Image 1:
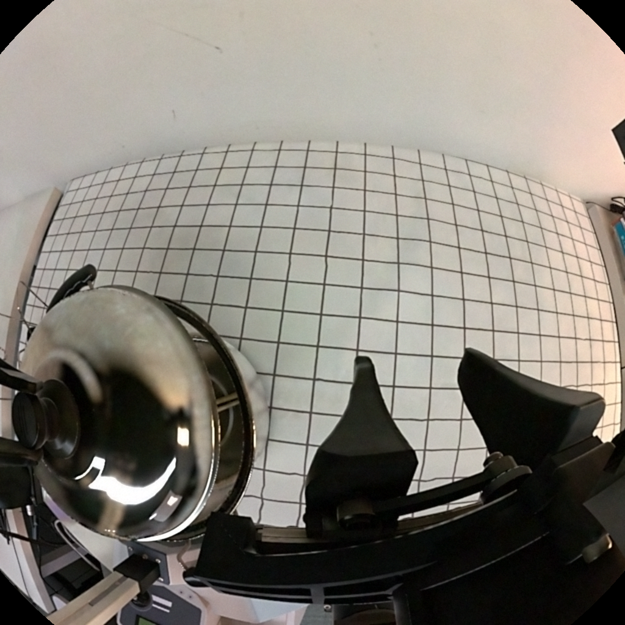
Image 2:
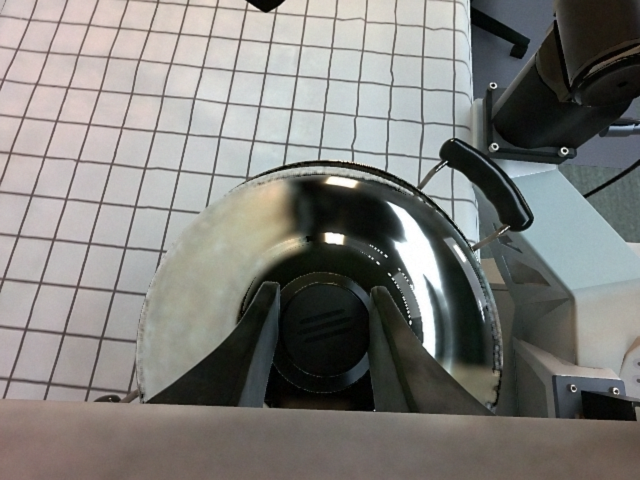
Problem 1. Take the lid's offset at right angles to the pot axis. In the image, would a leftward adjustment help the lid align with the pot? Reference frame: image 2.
No
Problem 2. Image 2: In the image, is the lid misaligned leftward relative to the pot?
Yes
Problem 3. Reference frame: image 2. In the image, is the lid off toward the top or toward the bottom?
Bottom
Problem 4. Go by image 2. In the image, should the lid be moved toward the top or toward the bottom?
Top
